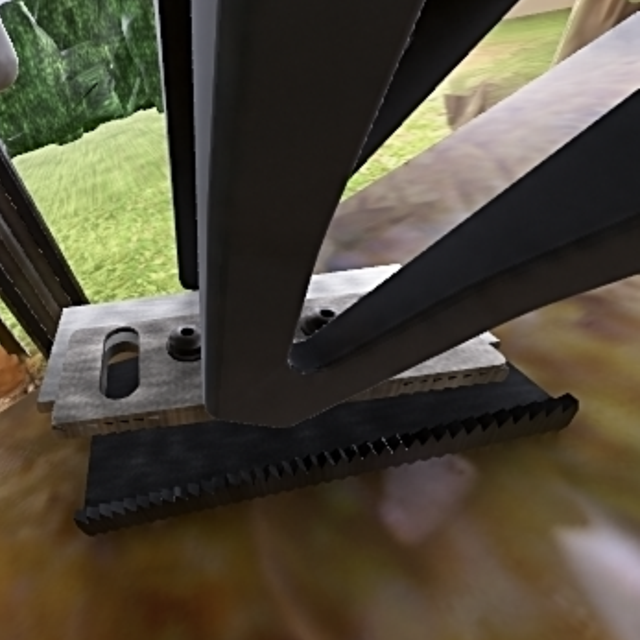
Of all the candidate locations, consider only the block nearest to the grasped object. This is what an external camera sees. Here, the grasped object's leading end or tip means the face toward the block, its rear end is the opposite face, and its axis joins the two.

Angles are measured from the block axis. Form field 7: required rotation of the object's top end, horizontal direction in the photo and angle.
Left, 11°
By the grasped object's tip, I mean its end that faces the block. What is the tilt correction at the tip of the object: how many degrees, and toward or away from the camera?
2° away from the camera
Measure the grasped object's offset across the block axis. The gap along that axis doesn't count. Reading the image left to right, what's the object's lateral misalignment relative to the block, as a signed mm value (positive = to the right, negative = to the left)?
-2.1 mm
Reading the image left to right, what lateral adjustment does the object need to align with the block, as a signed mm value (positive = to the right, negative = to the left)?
+2.1 mm
